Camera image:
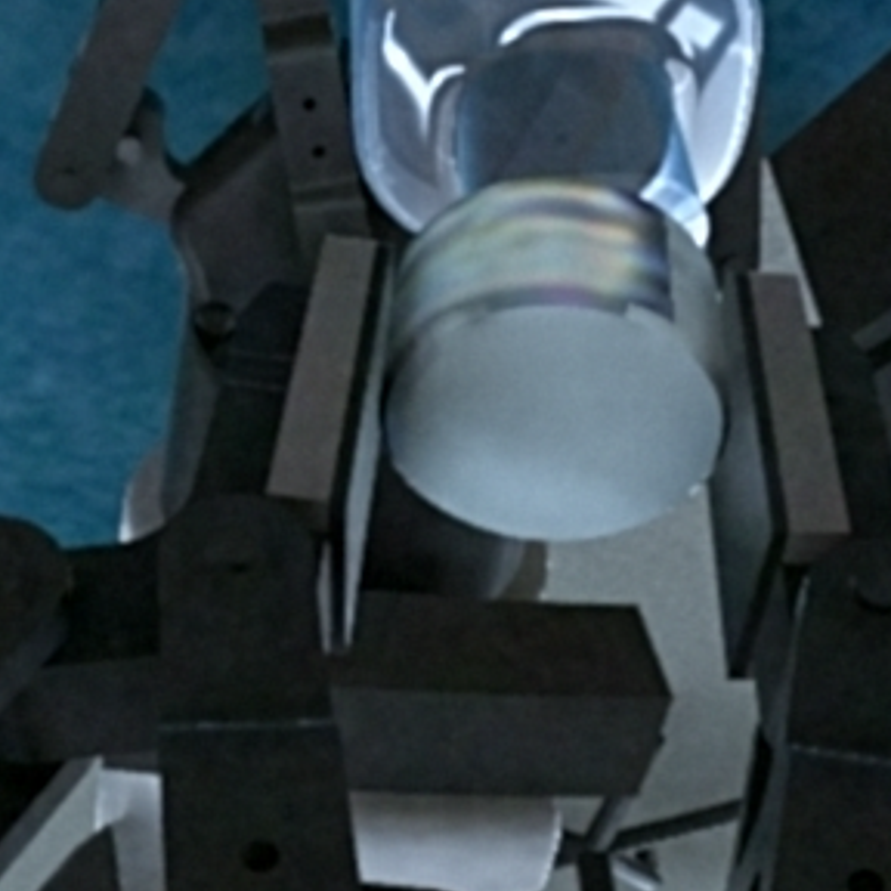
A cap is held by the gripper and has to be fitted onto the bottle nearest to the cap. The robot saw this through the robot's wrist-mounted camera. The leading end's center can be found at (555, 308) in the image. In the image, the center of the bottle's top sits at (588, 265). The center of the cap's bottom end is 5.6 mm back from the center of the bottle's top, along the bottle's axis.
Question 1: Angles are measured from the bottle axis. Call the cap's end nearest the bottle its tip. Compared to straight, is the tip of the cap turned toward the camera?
No
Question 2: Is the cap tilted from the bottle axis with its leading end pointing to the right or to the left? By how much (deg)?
Right, 6 degrees
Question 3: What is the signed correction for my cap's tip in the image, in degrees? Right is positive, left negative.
-6°
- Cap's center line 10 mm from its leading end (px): (555, 374)
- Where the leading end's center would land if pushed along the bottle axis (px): (549, 269)
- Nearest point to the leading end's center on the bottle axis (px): (595, 303)
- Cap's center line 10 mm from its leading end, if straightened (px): (567, 381)
